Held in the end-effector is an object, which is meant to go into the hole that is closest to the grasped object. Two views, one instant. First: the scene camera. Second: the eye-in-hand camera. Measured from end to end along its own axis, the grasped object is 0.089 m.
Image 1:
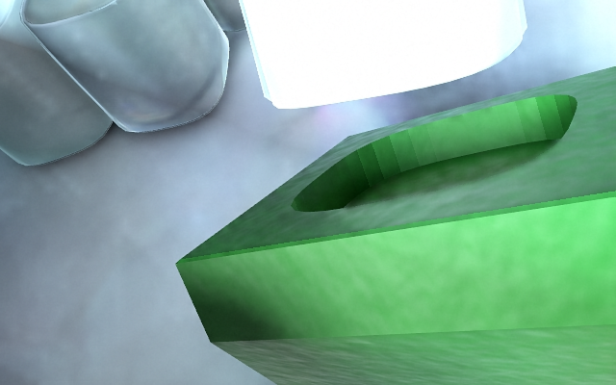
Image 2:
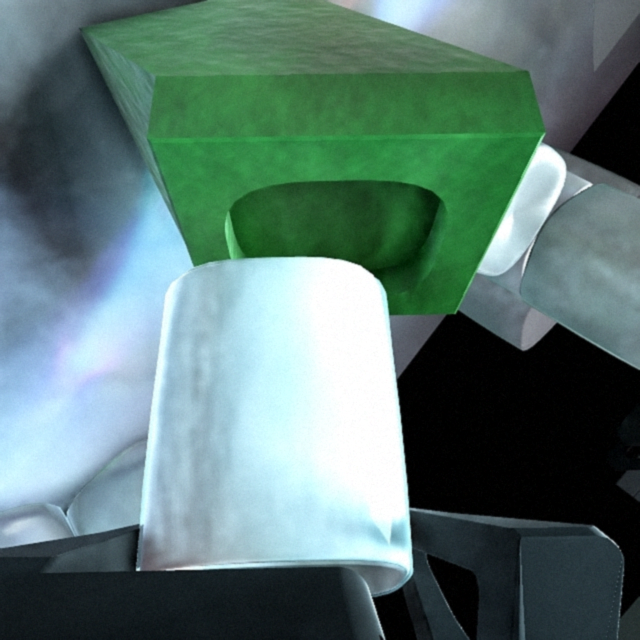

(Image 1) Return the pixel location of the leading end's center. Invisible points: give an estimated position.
(398, 71)
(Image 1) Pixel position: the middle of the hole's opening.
(431, 149)
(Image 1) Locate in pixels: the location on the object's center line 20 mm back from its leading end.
(384, 7)
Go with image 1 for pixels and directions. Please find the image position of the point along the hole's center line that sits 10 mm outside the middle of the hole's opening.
(421, 116)
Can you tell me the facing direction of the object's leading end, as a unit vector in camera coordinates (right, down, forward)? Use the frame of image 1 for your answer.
[0.25, 0.92, 0.30]
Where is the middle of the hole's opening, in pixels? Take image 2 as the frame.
(335, 250)
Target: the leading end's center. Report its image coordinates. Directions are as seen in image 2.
(279, 319)
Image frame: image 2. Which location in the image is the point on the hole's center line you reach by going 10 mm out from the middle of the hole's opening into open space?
(336, 274)
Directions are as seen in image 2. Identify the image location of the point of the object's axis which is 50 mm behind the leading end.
(279, 452)
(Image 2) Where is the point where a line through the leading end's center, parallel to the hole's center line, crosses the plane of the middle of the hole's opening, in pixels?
(279, 268)
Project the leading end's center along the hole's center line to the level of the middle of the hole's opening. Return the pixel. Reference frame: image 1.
(419, 136)
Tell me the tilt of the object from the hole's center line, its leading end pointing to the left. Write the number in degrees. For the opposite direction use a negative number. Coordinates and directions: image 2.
0.4
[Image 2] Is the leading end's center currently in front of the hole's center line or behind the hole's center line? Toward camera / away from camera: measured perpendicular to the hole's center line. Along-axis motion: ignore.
Behind
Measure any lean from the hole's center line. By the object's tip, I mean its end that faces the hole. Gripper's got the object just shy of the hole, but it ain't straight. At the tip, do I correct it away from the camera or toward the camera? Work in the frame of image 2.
Toward
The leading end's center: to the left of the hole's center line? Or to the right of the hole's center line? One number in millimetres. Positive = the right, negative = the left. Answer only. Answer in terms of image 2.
-20.8
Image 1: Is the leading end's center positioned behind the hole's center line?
Yes
